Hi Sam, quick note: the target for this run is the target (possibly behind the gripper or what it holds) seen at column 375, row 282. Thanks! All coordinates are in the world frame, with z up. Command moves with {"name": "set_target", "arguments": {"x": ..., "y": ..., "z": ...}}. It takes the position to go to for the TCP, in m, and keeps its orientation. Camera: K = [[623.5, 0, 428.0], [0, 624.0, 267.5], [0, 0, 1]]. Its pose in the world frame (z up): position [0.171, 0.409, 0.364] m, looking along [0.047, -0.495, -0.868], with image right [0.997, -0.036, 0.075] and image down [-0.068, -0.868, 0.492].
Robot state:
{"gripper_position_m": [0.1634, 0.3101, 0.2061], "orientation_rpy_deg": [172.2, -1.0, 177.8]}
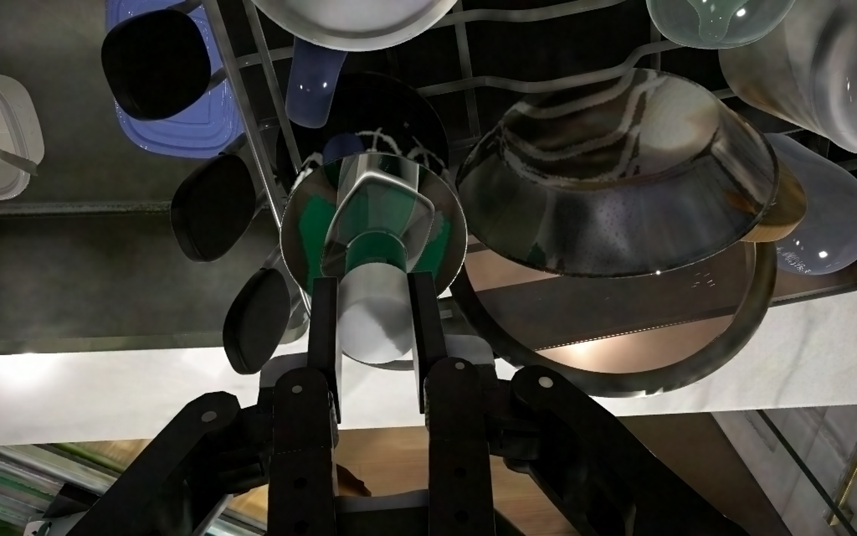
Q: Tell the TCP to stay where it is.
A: {"name": "set_target", "arguments": {"x": 0.1634, "y": 0.3101, "z": 0.2061}}

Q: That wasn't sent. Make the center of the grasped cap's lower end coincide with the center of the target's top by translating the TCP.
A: {"name": "set_target", "arguments": {"x": 0.1630, "y": 0.3069, "z": 0.1924}}
